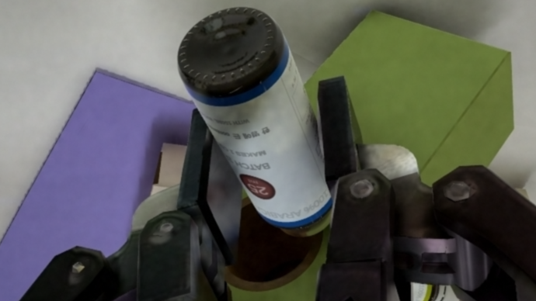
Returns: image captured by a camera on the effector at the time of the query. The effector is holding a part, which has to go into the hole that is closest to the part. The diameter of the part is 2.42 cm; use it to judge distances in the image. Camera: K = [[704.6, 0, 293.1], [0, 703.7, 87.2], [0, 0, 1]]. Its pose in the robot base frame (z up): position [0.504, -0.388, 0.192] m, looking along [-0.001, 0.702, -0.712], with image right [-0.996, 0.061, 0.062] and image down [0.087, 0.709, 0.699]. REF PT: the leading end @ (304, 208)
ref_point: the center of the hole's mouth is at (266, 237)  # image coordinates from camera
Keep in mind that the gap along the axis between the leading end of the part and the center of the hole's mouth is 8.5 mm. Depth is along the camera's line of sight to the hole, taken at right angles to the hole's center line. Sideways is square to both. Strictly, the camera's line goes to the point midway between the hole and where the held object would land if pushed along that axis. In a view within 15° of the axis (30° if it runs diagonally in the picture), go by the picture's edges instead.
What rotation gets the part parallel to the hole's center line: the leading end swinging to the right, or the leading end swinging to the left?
left
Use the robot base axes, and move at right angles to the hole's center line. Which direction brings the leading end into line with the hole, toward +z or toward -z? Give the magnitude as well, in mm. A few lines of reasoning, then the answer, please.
Move to the right ≈ -13.7 mm, along [-0.94, -0.17, -0.30]
Move away from the viewer ≈ 2.6 mm, along [0.29, 0.05, -0.96]
z: -13.7 × -0.3 + 2.6 × -0.96 = 1.6 mm
=> +z, 1.6 mm
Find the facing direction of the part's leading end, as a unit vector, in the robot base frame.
[-0.20, 0.98, -0.07]
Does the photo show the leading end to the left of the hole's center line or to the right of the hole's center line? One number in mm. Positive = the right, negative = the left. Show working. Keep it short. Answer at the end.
Leading end at (304, 208), hole at (266, 237)
Gap along the axis ≈ 8.5 mm
Pushed straight in, it lands at (311, 224)
Its miss has a component of 47.0 px to the right
Scale that way ≈ 3.42 px/mm
Offset = 47.0 / 3.42 = 13.7 mm
=> 13.7
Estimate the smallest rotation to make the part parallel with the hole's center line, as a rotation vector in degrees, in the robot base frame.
[4, 1, -1]
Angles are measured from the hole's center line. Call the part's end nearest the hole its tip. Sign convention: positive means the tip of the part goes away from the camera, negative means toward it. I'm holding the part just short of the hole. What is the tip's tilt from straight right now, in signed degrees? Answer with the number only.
4
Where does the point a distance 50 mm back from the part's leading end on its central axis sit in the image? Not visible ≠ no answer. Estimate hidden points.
(253, 100)
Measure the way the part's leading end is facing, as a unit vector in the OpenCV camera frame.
[0.25, 0.63, 0.74]
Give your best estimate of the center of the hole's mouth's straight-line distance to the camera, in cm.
21.2 cm
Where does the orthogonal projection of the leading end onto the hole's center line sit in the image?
(258, 221)
